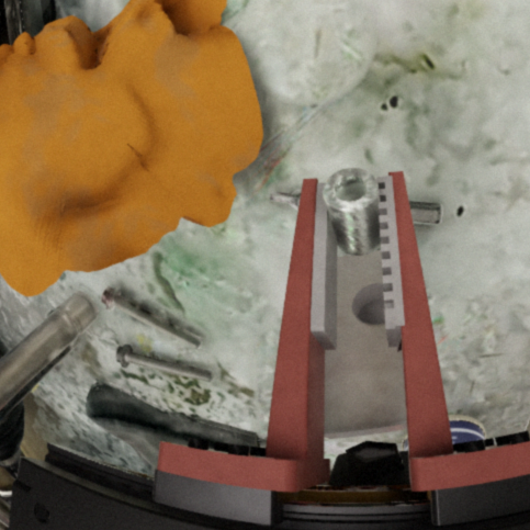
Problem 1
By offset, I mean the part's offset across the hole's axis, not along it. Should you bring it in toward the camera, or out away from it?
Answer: In toward the camera
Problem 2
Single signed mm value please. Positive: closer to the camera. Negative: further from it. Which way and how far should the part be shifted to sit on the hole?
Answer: 2
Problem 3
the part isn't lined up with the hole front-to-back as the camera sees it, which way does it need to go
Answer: forward, toward the camera
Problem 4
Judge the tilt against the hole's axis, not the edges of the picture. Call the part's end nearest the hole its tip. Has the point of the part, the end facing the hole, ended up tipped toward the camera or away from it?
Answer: Away from it
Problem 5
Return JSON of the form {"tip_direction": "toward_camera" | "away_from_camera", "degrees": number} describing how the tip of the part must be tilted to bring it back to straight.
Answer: {"tip_direction": "toward_camera", "degrees": 5}
